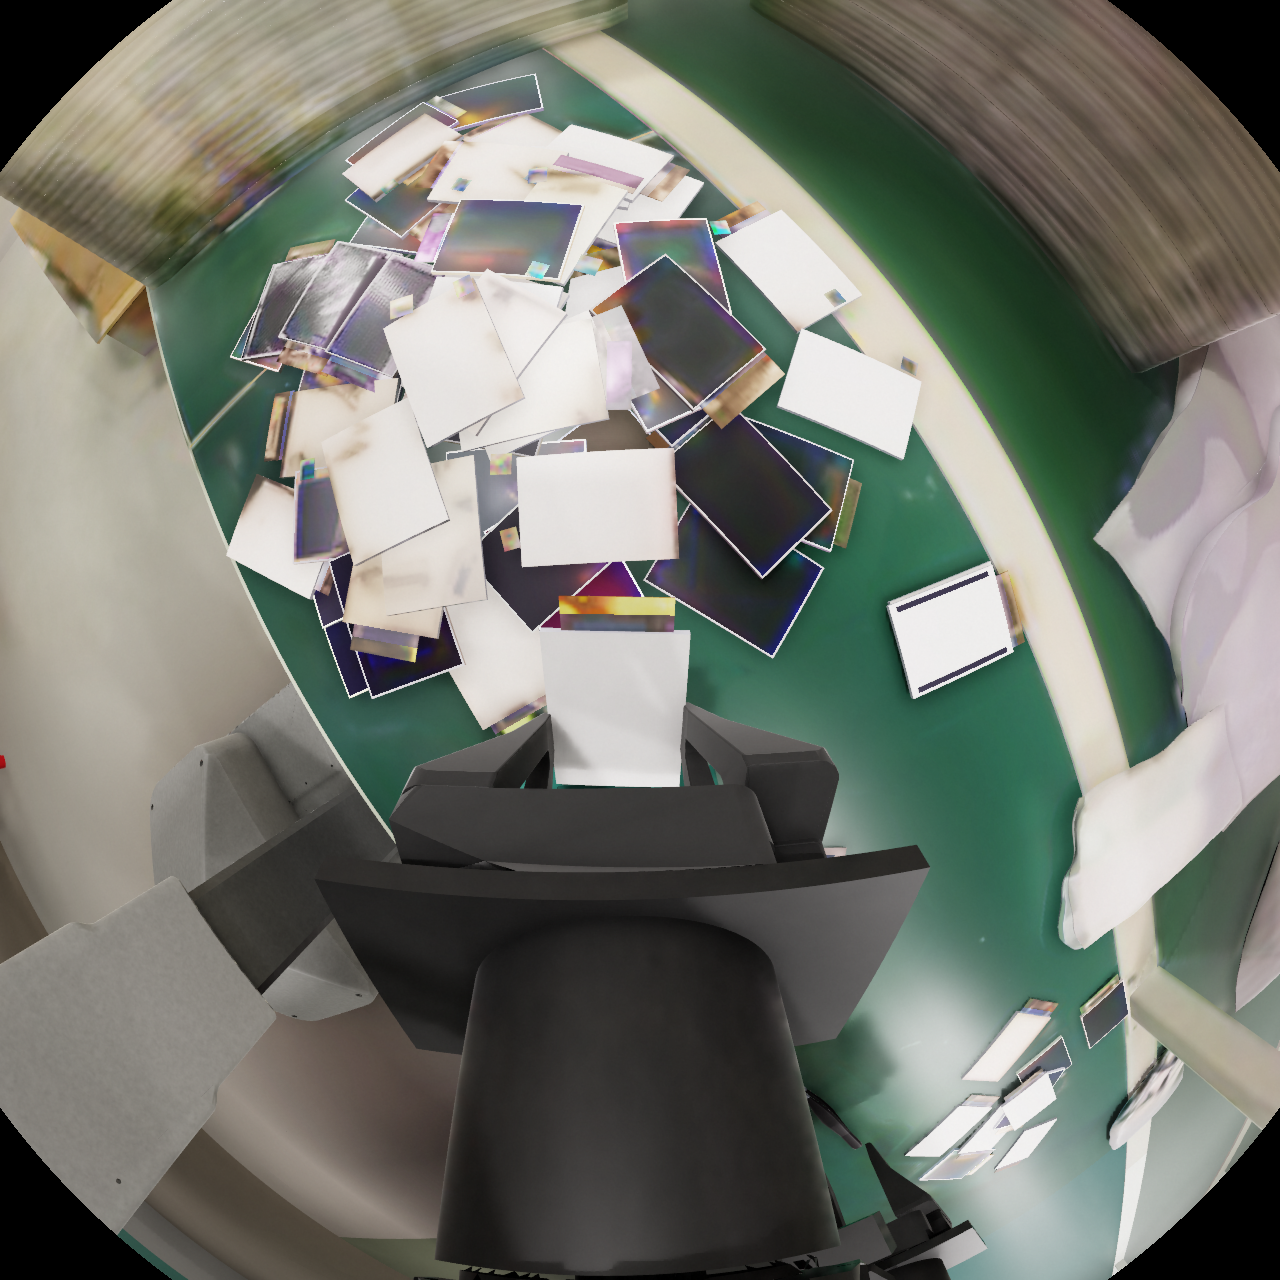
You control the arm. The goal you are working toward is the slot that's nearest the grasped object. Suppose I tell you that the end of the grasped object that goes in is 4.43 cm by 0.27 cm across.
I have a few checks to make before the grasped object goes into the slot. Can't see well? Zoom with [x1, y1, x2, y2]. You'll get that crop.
[440, 500, 770, 830]
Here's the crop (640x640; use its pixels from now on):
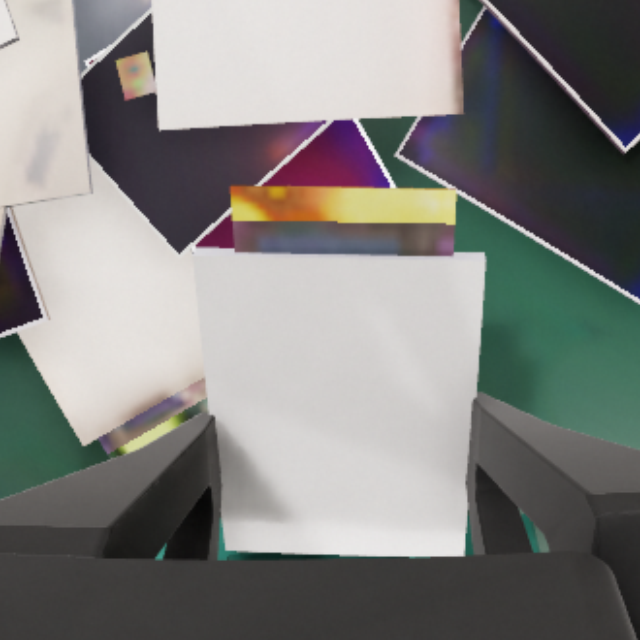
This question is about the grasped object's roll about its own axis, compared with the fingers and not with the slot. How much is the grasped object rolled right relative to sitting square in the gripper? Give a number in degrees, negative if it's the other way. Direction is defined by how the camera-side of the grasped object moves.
-4
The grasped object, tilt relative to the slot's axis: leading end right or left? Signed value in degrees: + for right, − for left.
-1
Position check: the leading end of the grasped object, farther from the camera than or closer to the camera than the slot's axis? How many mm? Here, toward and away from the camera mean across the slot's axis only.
2.7 mm closer
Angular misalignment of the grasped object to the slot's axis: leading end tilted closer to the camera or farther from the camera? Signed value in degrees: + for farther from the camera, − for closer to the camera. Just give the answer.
11
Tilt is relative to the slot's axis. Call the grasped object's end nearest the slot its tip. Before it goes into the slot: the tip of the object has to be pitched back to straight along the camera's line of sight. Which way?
Toward the lens
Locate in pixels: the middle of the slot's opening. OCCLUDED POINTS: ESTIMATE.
[345, 560]
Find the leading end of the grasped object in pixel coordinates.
[344, 550]
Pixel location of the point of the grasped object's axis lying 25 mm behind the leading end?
[343, 449]
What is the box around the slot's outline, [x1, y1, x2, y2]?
[226, 553, 464, 564]
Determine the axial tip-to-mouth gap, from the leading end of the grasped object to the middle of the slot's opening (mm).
4.1
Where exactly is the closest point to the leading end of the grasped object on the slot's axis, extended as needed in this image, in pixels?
[344, 542]
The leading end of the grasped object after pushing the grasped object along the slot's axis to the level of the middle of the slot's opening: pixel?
[344, 568]
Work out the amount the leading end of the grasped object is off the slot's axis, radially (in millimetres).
2.7
